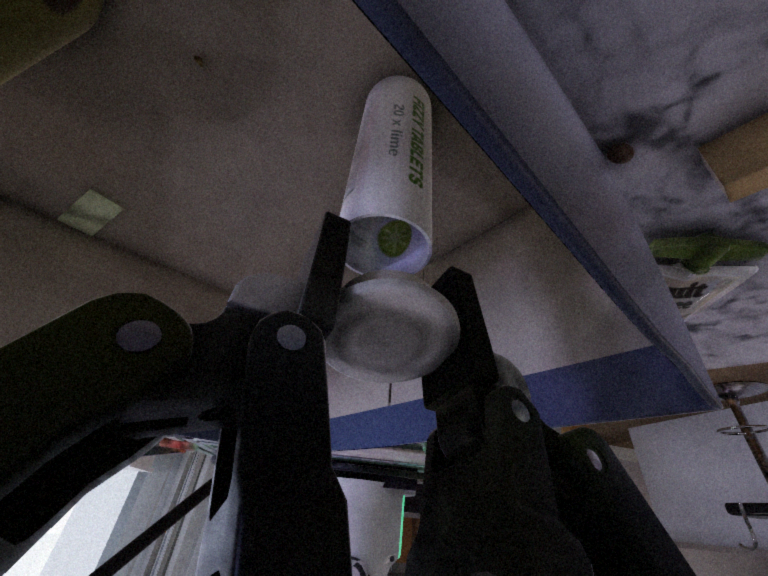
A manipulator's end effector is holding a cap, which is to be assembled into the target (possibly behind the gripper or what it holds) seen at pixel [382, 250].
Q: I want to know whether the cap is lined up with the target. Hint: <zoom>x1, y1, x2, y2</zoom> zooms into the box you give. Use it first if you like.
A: <zoom>260, 160, 520, 420</zoom>
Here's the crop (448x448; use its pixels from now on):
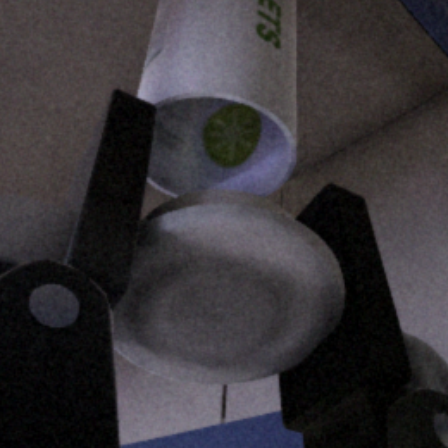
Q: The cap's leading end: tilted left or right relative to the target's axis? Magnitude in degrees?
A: 4.9 degrees left
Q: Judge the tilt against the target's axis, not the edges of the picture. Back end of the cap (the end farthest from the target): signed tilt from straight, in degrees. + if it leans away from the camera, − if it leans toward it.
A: -15.9°
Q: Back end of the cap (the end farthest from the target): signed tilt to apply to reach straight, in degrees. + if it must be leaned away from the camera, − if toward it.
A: 15.9°
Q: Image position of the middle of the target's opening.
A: (211, 155)
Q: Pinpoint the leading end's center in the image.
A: (217, 260)
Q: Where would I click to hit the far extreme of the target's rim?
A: (207, 202)
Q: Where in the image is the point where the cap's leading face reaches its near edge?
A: (223, 189)
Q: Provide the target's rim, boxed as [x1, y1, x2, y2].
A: [132, 97, 291, 202]
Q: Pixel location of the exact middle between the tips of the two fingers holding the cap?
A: (219, 182)
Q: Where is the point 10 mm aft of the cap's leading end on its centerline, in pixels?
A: (219, 310)
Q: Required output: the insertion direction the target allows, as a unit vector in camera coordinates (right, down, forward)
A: [0.08, -0.82, 0.56]
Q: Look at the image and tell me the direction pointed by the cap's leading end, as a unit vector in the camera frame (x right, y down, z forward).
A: [-0.02, -0.64, 0.77]
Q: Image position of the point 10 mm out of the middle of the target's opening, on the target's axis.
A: (206, 201)
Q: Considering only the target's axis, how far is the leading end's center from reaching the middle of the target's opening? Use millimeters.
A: 21 mm
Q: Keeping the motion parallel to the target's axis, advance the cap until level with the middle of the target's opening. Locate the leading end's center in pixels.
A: (227, 155)
